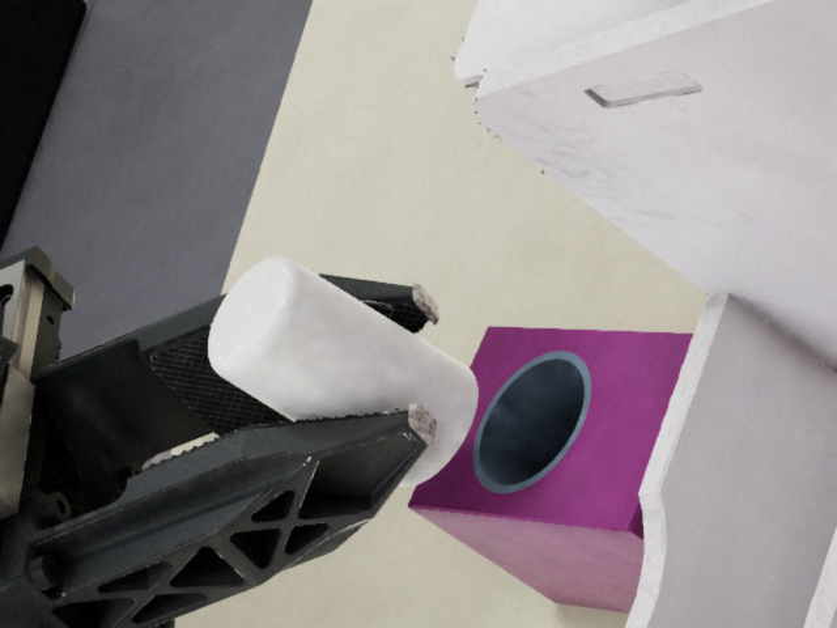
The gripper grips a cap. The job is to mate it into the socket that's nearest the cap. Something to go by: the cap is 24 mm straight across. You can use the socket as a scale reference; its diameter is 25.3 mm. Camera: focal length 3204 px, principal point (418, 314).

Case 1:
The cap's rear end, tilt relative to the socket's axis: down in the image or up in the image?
down
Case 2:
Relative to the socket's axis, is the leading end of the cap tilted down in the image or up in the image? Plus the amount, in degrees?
up, 2°
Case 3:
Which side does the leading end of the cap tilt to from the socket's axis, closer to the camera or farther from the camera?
closer
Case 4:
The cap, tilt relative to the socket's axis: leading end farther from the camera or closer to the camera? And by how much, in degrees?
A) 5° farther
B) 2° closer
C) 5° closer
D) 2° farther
B
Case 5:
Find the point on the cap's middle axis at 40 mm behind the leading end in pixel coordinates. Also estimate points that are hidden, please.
(257, 319)
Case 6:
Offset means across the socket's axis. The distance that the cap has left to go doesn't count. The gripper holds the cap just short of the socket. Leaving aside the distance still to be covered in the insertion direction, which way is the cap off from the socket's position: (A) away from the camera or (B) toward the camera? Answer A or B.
A
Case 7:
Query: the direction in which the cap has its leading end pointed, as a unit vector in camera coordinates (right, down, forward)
[0.74, 0.47, 0.49]
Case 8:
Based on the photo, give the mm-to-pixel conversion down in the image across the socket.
5.6
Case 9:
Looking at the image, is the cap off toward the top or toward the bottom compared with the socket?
It's off toward the bottom of the image.
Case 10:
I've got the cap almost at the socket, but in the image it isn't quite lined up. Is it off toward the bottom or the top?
bottom
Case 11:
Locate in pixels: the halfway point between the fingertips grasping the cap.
(423, 356)
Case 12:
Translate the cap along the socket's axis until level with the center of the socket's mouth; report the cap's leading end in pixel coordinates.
(496, 469)
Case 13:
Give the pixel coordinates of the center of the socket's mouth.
(531, 421)
